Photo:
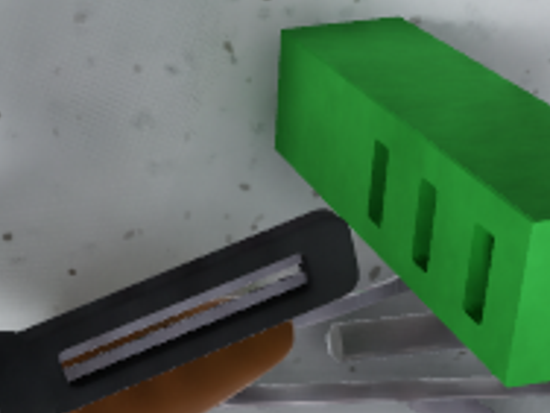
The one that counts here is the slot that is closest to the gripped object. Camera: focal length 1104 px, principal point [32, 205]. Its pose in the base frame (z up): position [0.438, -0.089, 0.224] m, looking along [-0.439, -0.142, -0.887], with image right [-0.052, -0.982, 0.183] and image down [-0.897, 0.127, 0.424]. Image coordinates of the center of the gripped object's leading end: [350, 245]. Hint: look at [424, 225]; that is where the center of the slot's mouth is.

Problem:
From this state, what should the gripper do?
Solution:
Swing the gripped object's rear end 14 degrees toward the top of the picture and 4 degrees toward the viewer, pivoting on its leading end. Turn it 4 degrees clockwise, as seen from its rear end. Shift the gripped object 1.6 mm toward the top of the picture and 3.2 mm away from the viewer. Then push it straight in.

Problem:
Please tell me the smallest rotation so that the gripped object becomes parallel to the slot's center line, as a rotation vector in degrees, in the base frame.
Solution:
[-4, 0, -14]

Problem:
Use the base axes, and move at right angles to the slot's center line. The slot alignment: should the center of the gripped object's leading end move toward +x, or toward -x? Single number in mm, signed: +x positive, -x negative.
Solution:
-0.2

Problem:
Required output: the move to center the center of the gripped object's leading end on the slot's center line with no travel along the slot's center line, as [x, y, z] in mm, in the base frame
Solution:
[-0.2, 0.0, -3.6]

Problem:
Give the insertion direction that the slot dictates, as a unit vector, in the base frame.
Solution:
[0.00, -1.00, 0.00]

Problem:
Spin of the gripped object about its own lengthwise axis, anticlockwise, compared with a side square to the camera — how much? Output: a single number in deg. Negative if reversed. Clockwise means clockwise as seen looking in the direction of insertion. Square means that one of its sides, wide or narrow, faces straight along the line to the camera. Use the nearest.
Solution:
-33

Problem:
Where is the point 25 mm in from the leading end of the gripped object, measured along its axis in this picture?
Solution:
[215, 301]

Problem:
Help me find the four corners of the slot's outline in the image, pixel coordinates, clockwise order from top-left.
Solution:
[421, 175], [437, 189], [426, 274], [411, 259]

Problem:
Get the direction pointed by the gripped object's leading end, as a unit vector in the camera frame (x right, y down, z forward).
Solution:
[0.93, -0.37, 0.08]

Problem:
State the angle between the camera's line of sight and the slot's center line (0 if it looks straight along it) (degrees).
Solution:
63

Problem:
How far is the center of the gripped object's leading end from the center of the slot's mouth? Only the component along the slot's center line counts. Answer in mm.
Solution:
15.4 mm

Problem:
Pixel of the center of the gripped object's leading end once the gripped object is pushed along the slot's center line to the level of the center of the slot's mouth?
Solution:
[434, 233]

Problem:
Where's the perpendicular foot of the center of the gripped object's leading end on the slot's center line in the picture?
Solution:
[340, 237]

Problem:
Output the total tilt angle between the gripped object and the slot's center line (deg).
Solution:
15
